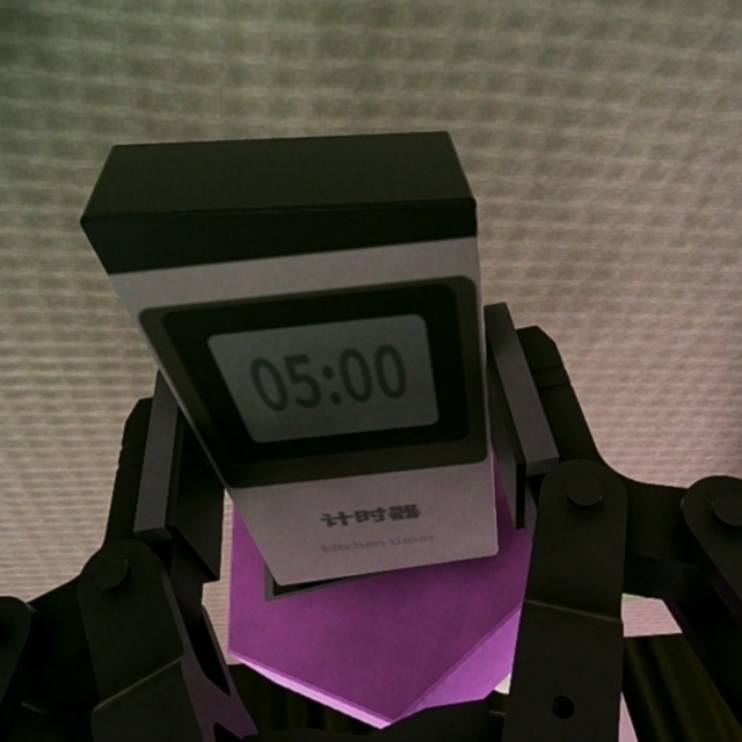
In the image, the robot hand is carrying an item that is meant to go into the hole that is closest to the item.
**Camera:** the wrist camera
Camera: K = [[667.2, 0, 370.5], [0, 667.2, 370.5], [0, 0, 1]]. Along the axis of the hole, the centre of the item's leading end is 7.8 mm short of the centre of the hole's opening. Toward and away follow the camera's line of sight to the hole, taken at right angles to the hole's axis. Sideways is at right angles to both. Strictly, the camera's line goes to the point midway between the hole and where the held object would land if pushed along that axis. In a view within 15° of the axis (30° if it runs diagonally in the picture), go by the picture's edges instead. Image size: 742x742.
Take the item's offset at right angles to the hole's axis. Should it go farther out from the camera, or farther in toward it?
Farther out from the camera, 8.1 mm.

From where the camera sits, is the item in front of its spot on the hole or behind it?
in front

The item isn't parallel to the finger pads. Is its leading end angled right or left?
left

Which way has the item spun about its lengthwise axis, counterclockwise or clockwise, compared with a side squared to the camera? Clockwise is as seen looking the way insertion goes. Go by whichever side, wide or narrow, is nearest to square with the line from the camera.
clockwise
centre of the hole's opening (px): (372, 526)
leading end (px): (383, 532)
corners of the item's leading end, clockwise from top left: (279, 511), (480, 482), (498, 555), (277, 587)
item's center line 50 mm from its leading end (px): (354, 399)
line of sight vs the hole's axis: 31.4°
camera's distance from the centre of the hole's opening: 18.5 cm
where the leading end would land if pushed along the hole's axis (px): (392, 545)
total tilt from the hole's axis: 12.4°
